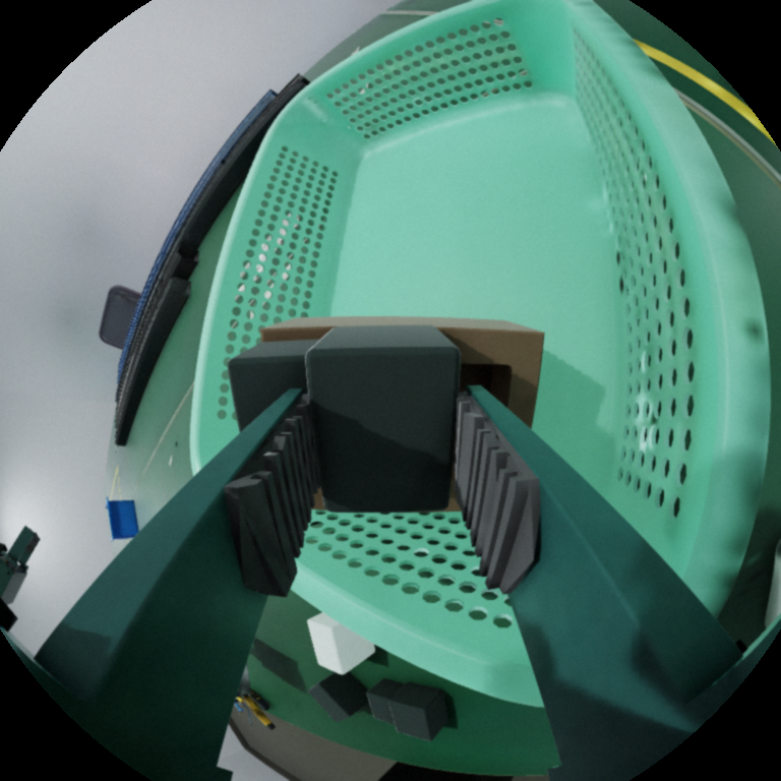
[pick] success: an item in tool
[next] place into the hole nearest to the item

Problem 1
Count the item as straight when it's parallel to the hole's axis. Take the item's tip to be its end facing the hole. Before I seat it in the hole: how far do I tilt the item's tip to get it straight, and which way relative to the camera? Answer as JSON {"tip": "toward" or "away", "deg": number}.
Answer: {"tip": "away", "deg": 2}
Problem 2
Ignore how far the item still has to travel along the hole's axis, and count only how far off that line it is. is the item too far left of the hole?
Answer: yes
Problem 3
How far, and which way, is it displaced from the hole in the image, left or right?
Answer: 28.3 mm left
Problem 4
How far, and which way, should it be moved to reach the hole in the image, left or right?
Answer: 28.3 mm right
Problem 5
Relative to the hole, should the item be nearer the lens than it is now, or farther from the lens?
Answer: Farther
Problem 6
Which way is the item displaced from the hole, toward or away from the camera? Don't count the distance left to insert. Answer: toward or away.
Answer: toward
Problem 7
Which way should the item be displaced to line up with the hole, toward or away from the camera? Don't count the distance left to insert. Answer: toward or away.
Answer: away
